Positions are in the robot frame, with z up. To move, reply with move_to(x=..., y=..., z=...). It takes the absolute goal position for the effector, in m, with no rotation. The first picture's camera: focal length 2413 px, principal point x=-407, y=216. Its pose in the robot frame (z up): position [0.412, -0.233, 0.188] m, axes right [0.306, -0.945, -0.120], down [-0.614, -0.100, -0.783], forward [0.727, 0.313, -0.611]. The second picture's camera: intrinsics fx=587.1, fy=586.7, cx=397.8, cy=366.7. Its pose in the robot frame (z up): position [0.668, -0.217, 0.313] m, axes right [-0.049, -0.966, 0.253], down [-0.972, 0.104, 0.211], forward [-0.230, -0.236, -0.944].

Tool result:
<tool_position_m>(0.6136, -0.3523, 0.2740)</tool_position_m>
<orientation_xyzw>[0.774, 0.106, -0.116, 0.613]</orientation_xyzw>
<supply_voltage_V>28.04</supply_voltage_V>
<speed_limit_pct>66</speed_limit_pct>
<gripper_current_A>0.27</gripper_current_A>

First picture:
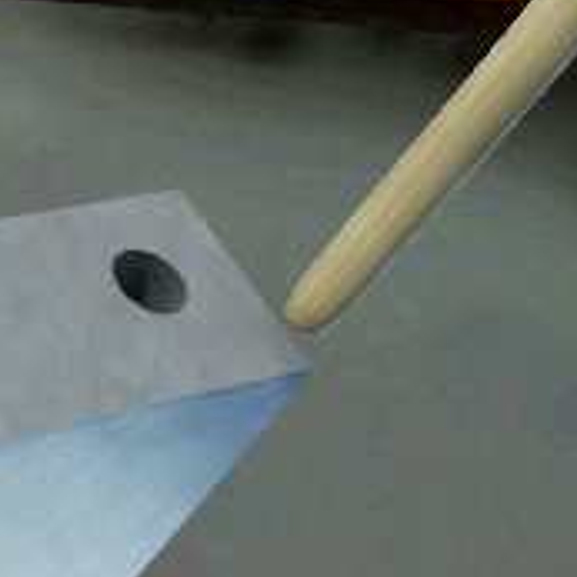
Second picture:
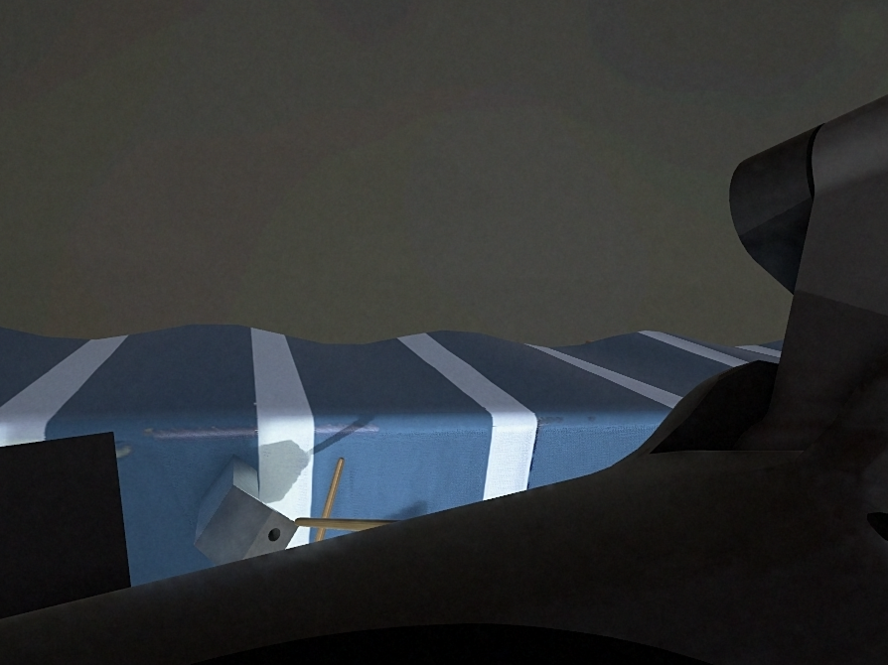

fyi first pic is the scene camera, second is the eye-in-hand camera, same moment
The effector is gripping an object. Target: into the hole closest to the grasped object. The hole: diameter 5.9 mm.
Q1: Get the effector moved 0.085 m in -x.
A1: move_to(x=0.5286, y=-0.3523, z=0.2740)
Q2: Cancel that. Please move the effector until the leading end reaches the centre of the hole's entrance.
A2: move_to(x=0.6115, y=-0.3423, z=0.2785)
